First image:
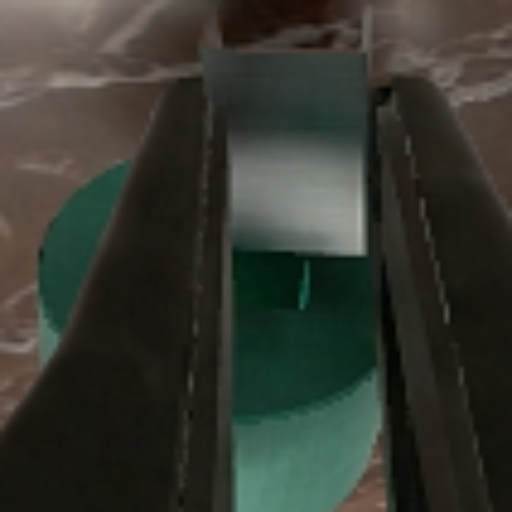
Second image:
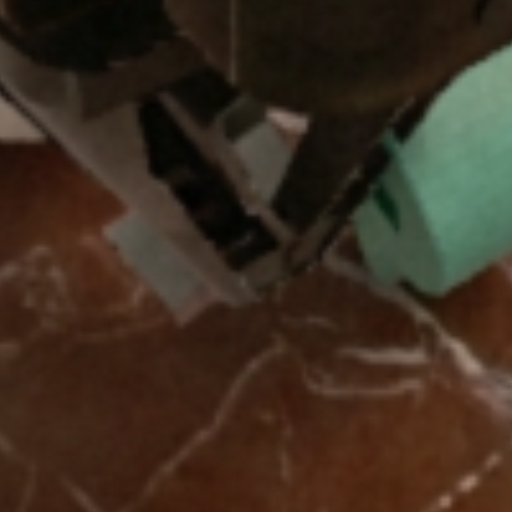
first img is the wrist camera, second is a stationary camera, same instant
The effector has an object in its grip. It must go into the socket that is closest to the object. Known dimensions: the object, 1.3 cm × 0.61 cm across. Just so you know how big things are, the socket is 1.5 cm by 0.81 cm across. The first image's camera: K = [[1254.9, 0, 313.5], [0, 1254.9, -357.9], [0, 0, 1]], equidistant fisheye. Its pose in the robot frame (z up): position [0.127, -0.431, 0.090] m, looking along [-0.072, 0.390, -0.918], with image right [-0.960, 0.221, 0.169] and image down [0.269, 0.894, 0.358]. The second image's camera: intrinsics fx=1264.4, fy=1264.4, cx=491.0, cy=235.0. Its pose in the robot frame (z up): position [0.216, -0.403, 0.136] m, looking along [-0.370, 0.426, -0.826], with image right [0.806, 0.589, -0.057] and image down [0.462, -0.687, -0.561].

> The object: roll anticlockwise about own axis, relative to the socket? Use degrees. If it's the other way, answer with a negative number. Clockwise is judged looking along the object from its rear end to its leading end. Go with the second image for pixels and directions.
-2.5
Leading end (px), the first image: (299, 227)
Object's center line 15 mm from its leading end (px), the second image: (198, 237)

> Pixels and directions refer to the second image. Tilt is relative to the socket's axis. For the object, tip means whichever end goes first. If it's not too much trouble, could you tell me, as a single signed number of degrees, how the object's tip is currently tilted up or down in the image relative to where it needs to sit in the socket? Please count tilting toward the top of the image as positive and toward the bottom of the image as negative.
+7.5°

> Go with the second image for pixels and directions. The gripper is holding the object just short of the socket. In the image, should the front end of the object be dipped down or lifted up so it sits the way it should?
down

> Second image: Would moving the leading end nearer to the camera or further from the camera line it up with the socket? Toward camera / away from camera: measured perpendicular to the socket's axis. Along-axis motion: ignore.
Nearer

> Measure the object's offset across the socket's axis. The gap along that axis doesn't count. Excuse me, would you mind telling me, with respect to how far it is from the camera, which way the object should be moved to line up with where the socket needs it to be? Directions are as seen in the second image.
Nearer the camera
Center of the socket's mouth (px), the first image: (226, 268)
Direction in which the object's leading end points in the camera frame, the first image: [0.04, 0.94, 0.35]
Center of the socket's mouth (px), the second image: (365, 175)
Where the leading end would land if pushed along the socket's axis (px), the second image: (340, 141)
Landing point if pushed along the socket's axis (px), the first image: (292, 271)
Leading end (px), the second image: (297, 164)
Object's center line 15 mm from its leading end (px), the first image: (291, 104)
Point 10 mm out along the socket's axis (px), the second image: (294, 215)

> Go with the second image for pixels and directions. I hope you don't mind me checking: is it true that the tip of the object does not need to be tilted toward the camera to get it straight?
No

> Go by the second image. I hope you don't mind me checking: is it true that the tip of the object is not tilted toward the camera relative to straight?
Yes
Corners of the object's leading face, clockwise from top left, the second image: (262, 117), (330, 191), (331, 211), (265, 139)
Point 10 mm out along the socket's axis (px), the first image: (234, 195)
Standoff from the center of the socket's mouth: 6.2 mm
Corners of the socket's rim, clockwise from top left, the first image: (151, 226), (309, 246), (305, 311), (138, 290)

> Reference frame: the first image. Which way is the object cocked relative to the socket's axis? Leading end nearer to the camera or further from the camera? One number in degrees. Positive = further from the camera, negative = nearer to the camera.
0.8
